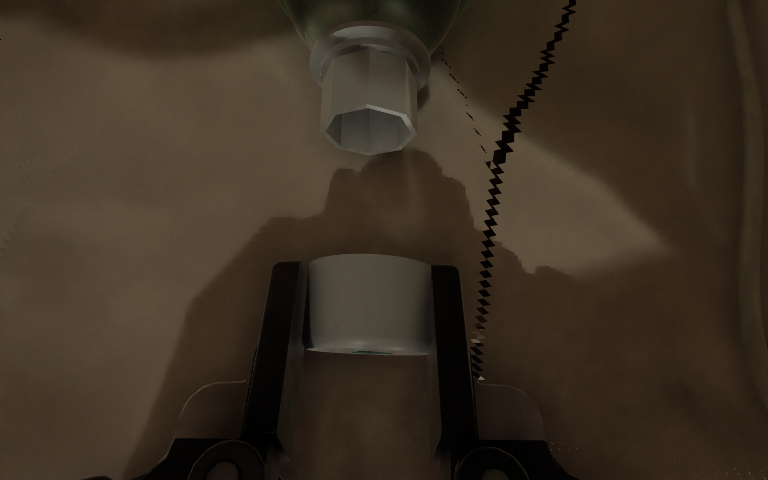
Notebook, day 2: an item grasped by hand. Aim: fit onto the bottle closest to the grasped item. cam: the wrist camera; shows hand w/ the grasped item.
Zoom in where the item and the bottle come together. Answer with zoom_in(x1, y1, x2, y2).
zoom_in(170, 0, 550, 380)
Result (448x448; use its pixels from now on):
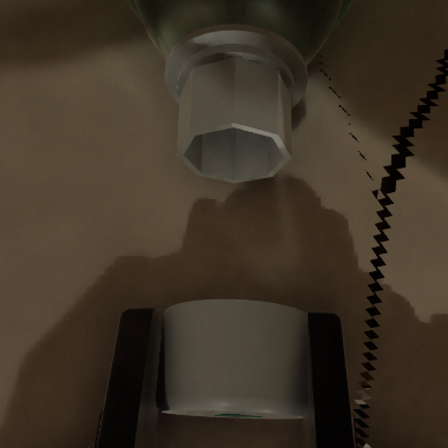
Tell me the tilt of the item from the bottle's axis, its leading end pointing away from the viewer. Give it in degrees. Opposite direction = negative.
1
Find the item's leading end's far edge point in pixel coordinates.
(236, 333)
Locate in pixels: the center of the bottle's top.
(233, 156)
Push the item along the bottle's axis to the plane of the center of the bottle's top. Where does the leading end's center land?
(242, 166)
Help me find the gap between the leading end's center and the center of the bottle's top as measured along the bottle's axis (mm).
35
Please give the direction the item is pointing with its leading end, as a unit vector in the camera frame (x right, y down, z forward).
[0.04, -0.95, 0.30]
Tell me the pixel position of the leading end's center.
(237, 318)
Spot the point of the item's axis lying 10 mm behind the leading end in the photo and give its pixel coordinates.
(235, 368)
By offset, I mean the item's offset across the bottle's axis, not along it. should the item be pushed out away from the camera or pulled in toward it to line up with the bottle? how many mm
pulled in toward the camera, 4 mm
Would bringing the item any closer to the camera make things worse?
No
